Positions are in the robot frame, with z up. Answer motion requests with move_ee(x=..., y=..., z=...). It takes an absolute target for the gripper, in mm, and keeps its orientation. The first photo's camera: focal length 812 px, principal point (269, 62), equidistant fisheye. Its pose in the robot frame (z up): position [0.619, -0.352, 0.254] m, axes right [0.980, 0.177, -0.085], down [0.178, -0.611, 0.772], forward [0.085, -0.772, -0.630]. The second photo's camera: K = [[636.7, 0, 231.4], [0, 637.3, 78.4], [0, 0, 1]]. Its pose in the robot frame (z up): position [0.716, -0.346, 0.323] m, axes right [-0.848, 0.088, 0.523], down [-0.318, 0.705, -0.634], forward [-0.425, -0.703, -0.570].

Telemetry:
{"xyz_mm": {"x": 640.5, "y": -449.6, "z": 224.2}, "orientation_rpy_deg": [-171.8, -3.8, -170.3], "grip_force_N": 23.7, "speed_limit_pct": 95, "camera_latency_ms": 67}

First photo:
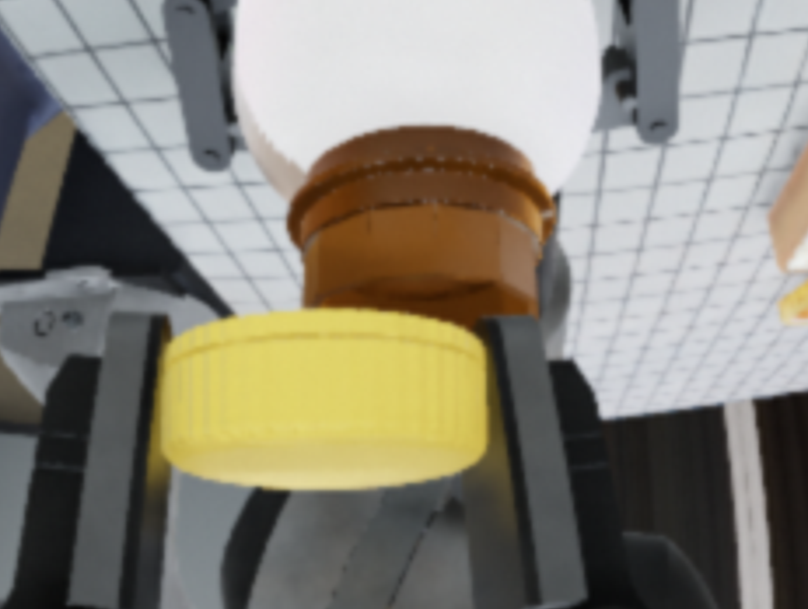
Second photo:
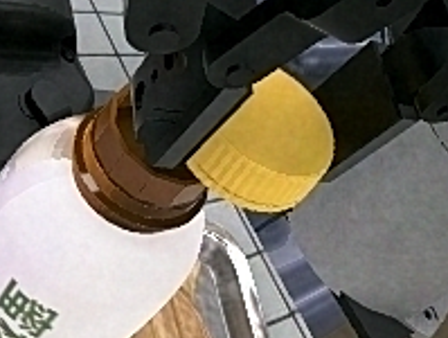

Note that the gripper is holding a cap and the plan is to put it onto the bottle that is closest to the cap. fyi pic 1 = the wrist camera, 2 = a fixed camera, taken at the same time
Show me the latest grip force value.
23.7 N

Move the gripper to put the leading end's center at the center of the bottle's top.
move_ee(x=655.9, y=-456.7, z=214.4)
